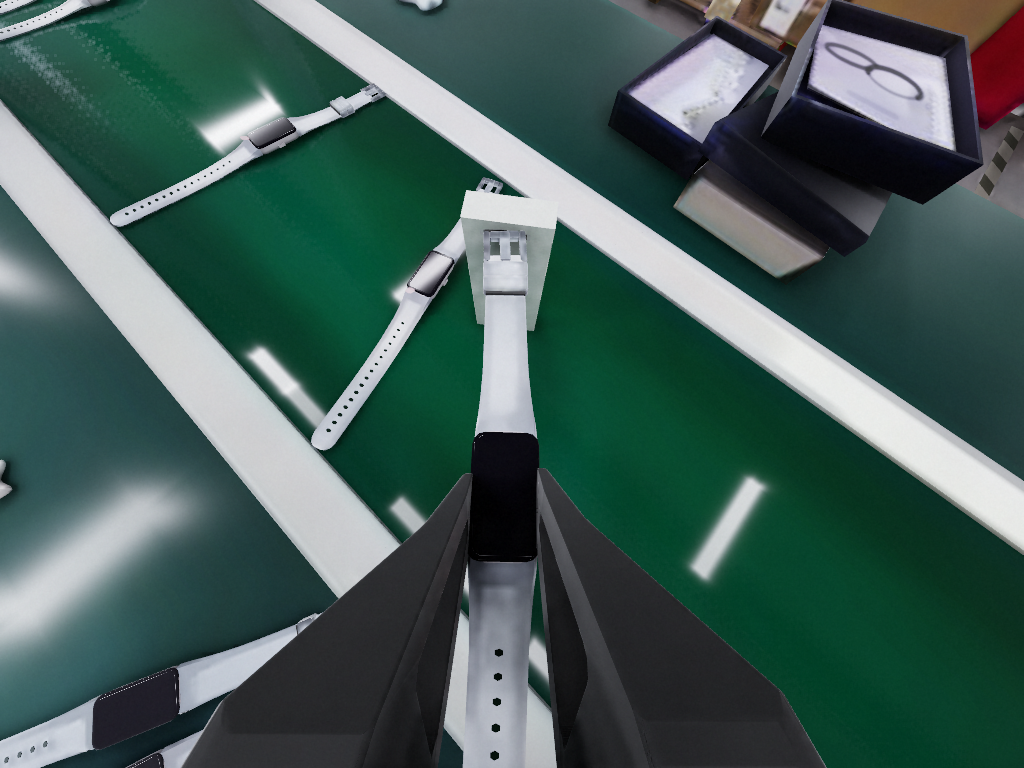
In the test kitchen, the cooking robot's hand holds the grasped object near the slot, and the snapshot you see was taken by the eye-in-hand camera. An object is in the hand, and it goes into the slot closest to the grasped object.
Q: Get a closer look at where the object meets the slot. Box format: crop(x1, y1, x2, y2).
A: crop(370, 170, 580, 380)
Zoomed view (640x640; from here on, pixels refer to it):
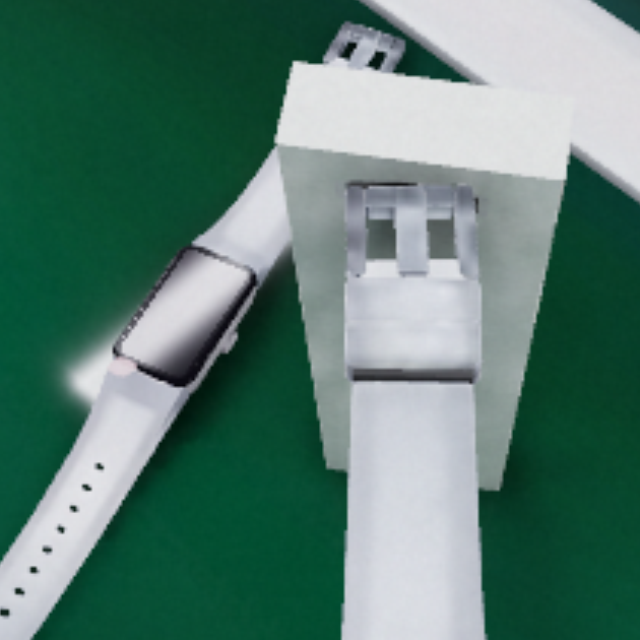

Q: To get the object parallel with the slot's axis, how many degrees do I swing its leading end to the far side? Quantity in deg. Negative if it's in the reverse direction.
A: -2

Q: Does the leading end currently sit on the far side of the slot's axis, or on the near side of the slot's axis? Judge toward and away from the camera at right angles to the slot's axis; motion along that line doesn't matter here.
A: near side

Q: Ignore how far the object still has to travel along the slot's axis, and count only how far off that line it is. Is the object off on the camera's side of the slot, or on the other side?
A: the camera's side

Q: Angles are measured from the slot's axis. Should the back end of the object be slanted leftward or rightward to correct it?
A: It should be slanted leftward.
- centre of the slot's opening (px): (411, 194)
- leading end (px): (410, 186)
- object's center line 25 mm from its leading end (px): (409, 317)
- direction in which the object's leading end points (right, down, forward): [0.00, -0.95, 0.32]
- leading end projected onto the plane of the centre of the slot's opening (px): (412, 177)
